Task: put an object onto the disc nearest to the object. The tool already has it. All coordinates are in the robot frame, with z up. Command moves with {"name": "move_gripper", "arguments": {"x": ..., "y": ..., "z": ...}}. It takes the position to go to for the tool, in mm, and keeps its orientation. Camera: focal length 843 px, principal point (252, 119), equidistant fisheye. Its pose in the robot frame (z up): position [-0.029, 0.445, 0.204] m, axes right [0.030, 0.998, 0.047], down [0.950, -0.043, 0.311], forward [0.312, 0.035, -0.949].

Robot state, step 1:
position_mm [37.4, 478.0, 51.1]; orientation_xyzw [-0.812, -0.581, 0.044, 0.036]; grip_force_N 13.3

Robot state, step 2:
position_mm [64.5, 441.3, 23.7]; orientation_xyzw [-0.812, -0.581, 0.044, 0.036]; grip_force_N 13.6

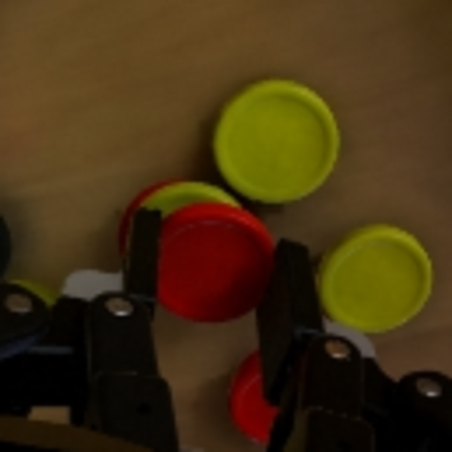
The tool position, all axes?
[64.5, 441.3, 23.7]

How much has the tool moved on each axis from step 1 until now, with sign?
[27.1, -36.7, -27.4]
